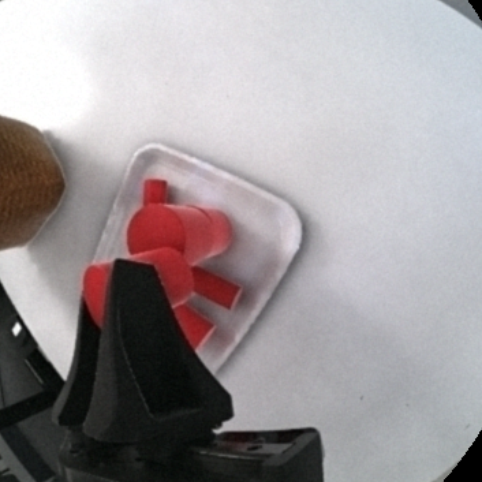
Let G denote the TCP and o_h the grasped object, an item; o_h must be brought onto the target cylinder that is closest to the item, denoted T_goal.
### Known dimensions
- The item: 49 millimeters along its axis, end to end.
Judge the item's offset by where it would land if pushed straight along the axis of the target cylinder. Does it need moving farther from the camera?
Yes.

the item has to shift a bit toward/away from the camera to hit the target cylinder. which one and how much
away, 10.1 mm

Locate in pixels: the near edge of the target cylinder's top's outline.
(184, 231)

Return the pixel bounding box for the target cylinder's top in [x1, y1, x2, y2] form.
[126, 203, 185, 274]

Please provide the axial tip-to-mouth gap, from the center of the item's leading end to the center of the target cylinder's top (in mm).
5.4 mm

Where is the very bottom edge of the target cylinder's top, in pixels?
(161, 274)

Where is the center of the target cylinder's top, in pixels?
(153, 239)

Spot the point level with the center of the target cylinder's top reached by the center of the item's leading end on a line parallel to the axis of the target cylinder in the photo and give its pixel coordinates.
(175, 274)

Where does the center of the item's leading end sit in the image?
(170, 276)

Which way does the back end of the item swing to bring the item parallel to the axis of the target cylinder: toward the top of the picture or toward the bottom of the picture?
up

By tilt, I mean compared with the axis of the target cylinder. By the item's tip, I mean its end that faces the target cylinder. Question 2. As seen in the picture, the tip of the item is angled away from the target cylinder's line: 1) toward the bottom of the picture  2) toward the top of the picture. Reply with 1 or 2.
2

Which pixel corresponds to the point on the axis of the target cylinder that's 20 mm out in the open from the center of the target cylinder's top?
(134, 241)

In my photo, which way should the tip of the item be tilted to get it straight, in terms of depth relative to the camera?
Away from the camera

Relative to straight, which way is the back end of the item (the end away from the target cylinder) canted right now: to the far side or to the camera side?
Far side

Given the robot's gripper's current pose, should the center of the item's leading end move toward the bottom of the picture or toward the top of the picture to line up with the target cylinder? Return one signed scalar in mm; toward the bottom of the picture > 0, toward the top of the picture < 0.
-24.3

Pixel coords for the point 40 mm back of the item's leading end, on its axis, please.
(115, 295)

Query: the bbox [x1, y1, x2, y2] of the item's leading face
[150, 247, 193, 304]

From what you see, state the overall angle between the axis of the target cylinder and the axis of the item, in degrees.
15.1°
